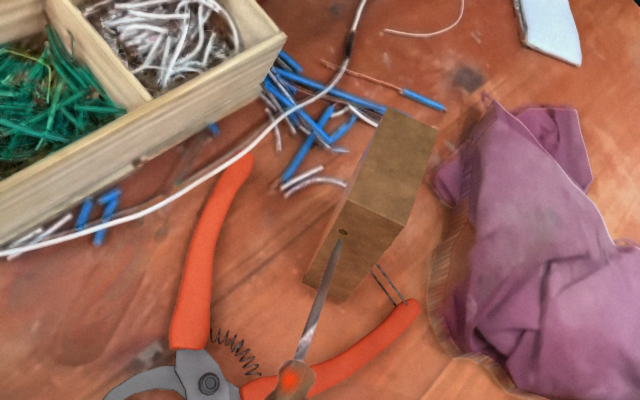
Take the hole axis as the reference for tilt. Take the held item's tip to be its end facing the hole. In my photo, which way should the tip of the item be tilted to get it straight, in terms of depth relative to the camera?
Toward the camera
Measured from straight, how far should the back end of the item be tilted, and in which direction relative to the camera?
9°, away from the camera
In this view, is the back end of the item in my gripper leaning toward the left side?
No
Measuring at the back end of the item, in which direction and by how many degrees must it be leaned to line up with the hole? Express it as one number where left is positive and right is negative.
+3°
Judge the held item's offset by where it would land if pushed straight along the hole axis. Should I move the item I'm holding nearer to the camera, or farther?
I should move it farther.
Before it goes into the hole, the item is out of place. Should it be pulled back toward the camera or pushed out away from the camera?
Pushed out
